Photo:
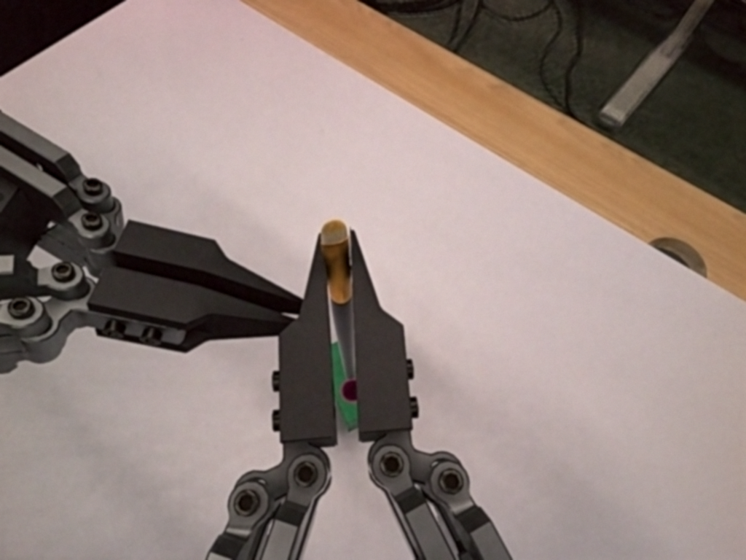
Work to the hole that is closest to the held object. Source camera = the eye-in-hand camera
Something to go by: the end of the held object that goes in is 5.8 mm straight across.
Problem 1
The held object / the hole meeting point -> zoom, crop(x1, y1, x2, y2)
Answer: crop(300, 340, 400, 440)
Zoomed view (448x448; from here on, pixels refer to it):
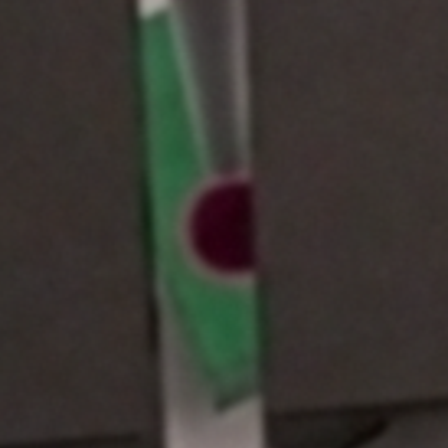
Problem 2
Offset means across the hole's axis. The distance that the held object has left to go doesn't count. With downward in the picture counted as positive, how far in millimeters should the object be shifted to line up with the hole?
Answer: +3 mm
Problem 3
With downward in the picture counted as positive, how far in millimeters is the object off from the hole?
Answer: -3 mm
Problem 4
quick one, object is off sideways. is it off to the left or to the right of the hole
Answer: to the left
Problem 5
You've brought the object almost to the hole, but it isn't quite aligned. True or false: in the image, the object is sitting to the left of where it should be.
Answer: True
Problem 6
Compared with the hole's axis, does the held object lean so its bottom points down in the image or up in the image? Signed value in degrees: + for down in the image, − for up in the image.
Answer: 0
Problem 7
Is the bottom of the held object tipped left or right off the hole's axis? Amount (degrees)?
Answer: right, 1 deg
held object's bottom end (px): (224, 158)
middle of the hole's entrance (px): (234, 227)
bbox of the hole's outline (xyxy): [189, 182, 279, 272]
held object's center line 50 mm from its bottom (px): (210, 30)
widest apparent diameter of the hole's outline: 91 px
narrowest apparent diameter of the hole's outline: 89 px
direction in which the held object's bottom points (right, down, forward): [-0.02, 0.43, 0.90]
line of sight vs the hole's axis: 13 deg
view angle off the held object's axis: 14 deg
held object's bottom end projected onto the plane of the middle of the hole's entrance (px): (227, 202)
